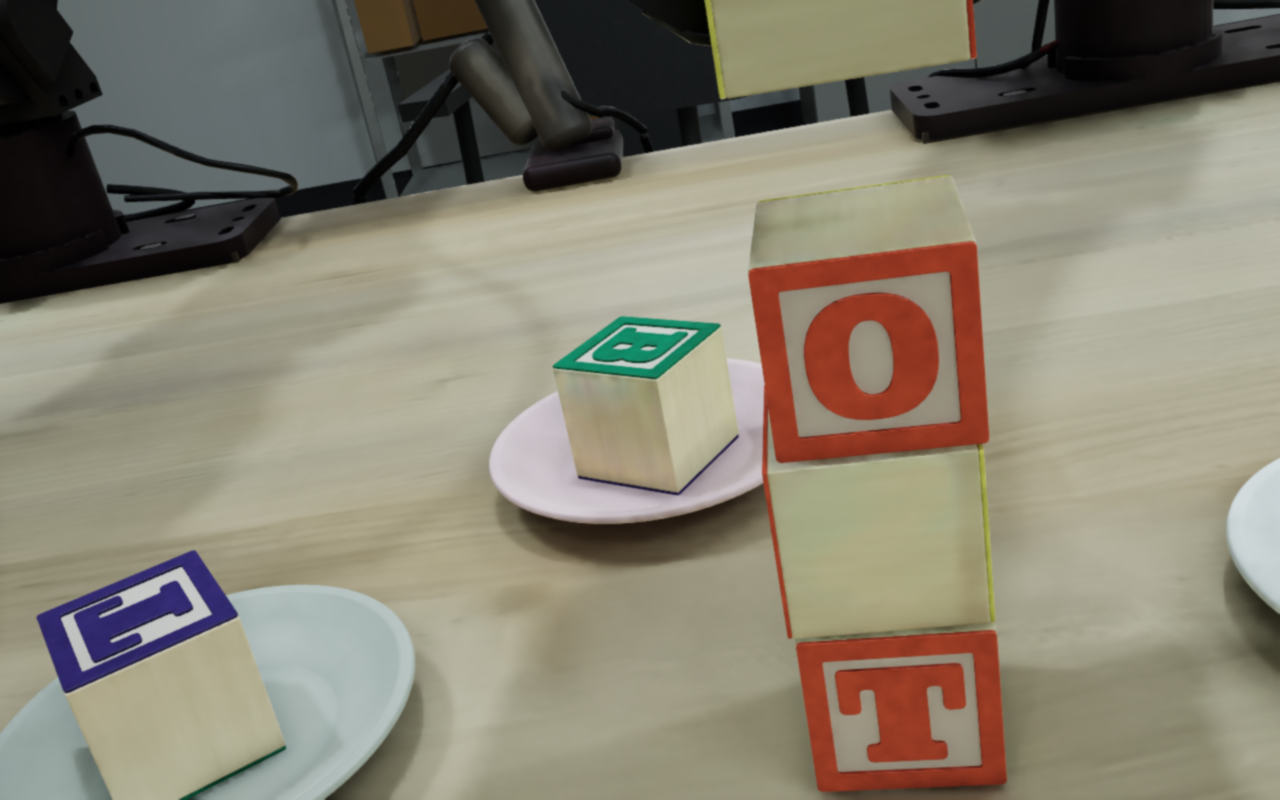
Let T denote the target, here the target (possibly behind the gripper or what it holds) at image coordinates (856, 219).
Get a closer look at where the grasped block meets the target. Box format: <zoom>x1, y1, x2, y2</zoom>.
<zoom>610, 0, 1050, 440</zoom>
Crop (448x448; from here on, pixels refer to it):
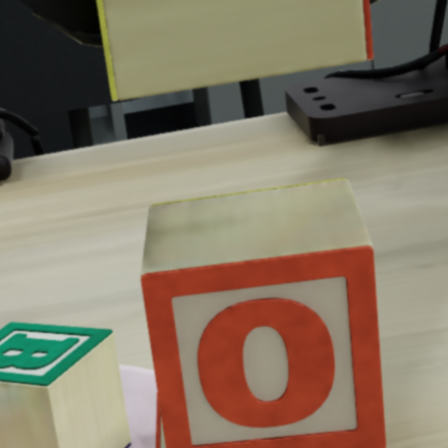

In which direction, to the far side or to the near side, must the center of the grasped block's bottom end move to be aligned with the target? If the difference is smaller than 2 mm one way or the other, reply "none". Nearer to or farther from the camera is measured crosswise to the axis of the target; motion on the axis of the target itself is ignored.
Far side

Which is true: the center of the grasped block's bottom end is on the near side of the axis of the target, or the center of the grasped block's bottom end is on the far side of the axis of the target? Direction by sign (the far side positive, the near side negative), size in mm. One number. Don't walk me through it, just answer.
-3.1

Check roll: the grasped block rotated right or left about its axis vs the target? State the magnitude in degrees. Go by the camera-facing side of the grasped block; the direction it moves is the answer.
0°

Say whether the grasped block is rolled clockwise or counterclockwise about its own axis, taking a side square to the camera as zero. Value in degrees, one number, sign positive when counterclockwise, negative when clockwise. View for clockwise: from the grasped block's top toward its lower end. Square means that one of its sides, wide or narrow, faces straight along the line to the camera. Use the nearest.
0

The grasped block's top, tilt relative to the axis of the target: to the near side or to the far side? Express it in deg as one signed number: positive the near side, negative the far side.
-3

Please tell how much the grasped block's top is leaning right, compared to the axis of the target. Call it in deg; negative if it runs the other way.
0

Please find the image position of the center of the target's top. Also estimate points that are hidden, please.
(250, 223)

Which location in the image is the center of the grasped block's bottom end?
(238, 62)

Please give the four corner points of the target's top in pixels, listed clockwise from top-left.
(148, 203), (349, 176), (374, 246), (138, 276)

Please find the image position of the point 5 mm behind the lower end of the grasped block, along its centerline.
(233, 21)

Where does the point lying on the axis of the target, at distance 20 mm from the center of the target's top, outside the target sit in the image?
(234, 75)

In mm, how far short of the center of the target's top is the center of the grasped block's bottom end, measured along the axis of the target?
22.2 mm
